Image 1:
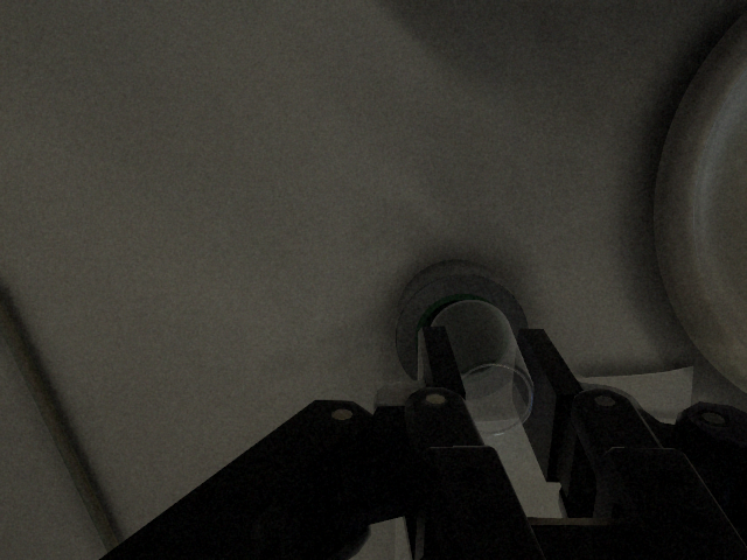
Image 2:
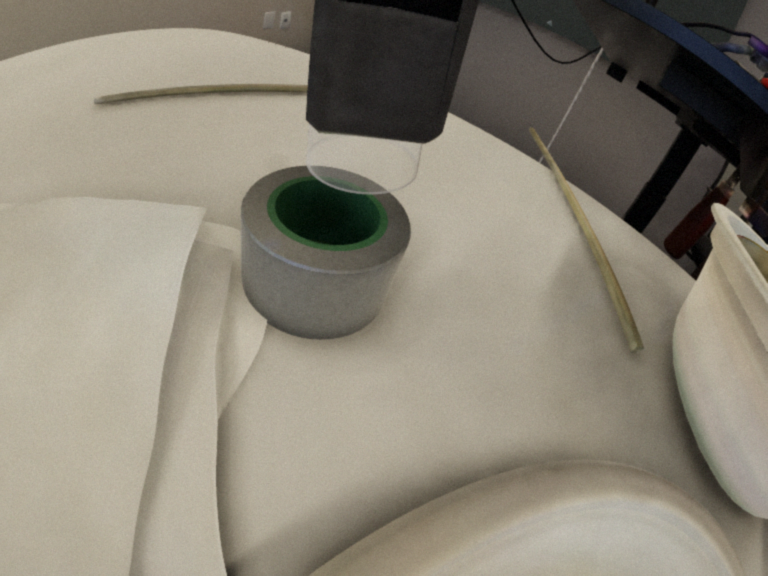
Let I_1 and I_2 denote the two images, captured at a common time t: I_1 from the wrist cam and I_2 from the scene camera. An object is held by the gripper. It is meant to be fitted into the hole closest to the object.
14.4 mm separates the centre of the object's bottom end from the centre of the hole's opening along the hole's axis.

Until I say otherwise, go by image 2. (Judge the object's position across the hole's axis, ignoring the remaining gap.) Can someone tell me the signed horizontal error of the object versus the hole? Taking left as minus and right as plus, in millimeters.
+4.9 mm
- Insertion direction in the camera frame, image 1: [0.04, -0.22, 0.98]
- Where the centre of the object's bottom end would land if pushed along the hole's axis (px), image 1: (464, 324)
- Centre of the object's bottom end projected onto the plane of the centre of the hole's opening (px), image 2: (348, 213)
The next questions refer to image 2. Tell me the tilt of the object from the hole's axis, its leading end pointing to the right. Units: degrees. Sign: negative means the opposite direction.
7
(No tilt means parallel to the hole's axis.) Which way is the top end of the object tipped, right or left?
It's tipped left.
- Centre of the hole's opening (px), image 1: (462, 339)
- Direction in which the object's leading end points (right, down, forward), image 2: [-0.14, 0.62, 0.77]
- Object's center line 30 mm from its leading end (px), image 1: (488, 391)
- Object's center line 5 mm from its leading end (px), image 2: (365, 141)
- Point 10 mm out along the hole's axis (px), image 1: (465, 349)
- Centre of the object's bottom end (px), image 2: (362, 161)
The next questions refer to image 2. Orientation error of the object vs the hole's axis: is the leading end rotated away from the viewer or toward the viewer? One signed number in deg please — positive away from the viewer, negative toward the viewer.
4
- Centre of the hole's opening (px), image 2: (328, 208)
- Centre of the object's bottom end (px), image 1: (469, 338)
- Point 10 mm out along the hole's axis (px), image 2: (336, 173)
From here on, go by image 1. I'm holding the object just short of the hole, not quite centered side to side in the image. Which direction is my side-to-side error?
Rightward.
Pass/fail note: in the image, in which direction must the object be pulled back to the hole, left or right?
Left
